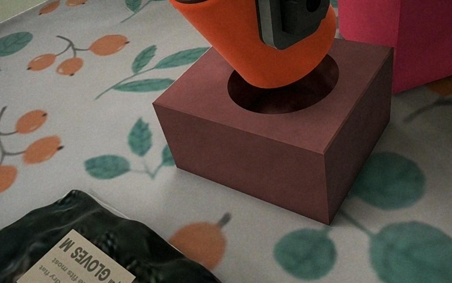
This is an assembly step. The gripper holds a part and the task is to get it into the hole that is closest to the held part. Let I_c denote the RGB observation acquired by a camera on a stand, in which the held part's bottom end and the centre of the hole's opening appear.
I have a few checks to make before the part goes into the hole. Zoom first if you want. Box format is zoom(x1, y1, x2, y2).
zoom(200, 0, 400, 200)
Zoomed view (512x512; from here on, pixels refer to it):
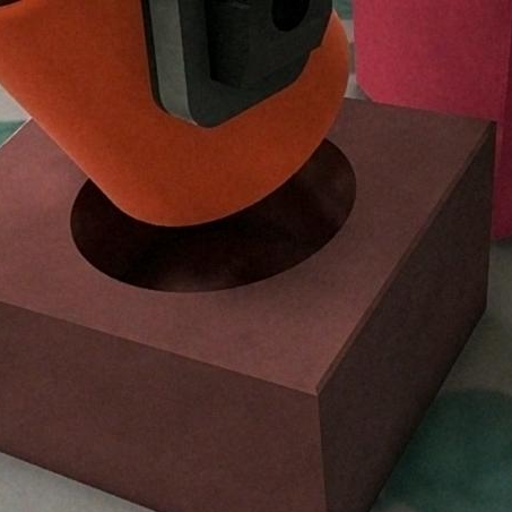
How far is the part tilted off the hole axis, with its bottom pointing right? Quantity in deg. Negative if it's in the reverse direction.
20.5
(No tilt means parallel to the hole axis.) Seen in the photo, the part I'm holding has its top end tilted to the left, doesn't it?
Yes
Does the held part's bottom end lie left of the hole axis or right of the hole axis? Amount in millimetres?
3.2 mm right
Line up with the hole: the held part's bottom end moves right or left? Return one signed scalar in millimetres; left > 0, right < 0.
3.2
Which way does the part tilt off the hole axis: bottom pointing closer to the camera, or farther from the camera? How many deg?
16.1° farther
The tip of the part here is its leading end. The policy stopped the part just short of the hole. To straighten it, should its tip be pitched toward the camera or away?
Its tip should be pitched toward the camera.
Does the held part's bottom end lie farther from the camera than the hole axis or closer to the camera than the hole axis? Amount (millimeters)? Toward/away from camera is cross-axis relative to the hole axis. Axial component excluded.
9.6 mm farther
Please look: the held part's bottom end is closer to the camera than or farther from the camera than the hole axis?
farther
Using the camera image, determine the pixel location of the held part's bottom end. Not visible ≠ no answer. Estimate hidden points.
(218, 106)
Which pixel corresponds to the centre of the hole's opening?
(210, 197)
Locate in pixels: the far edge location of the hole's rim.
(200, 120)
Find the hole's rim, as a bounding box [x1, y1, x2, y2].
[70, 117, 355, 292]
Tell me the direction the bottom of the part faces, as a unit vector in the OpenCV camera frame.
[0.52, 0.42, 0.74]
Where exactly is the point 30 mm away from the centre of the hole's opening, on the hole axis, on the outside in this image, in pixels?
(186, 25)
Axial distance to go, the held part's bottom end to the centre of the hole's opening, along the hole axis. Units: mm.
10.2 mm
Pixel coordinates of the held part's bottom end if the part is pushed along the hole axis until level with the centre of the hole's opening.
(225, 160)
